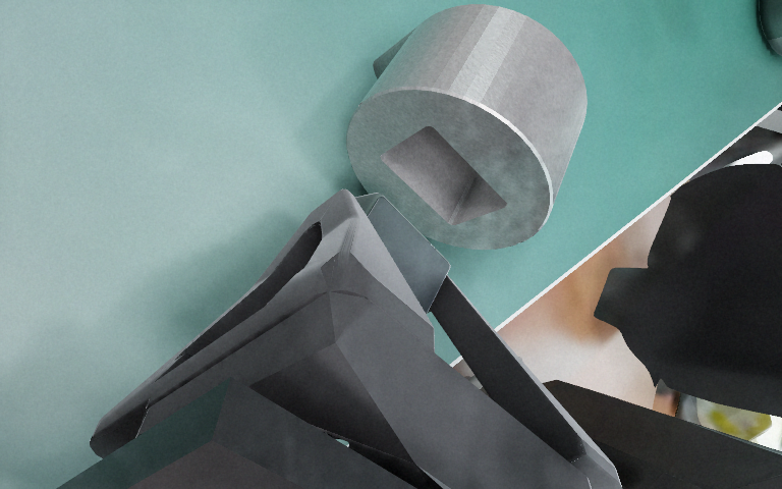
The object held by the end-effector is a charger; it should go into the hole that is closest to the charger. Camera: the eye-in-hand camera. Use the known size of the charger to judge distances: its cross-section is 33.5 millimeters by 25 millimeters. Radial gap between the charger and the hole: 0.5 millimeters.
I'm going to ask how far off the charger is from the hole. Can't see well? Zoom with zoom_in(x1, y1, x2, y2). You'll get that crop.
zoom_in(320, 60, 630, 370)
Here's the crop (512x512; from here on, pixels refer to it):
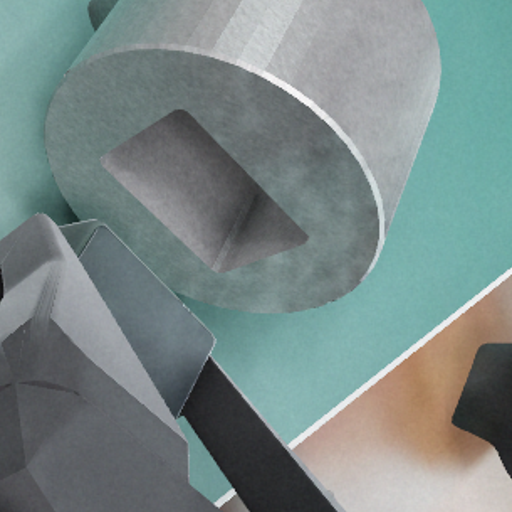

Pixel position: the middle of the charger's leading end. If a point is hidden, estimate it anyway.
[119, 283]

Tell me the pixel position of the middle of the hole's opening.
[201, 199]

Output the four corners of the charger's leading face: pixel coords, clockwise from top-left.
[20, 231], [101, 213], [222, 337], [134, 339]

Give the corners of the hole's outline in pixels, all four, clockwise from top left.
[96, 159], [181, 105], [313, 240], [217, 275]

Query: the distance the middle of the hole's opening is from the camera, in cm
15.7 cm

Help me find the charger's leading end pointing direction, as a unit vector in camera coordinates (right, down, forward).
[0.46, -0.79, 0.41]

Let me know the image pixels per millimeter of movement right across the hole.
5.4

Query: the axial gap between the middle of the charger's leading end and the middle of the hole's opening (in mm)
19.8

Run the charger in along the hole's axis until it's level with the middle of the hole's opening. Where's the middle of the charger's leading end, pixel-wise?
[163, 206]

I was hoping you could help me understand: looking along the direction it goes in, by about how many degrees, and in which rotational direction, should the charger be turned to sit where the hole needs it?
7.8° counterclockwise

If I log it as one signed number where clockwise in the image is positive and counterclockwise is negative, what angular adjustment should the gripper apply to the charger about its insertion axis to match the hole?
-7.8°

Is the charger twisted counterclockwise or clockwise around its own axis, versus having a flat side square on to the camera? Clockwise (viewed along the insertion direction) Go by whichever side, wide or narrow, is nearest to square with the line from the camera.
clockwise

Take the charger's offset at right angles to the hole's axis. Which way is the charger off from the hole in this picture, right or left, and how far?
Left, 5.6 mm

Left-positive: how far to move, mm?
-5.6 mm

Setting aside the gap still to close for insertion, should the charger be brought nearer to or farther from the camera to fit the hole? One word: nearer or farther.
nearer

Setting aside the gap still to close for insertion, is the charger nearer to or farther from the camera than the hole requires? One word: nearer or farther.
farther

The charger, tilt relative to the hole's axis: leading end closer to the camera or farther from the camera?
closer
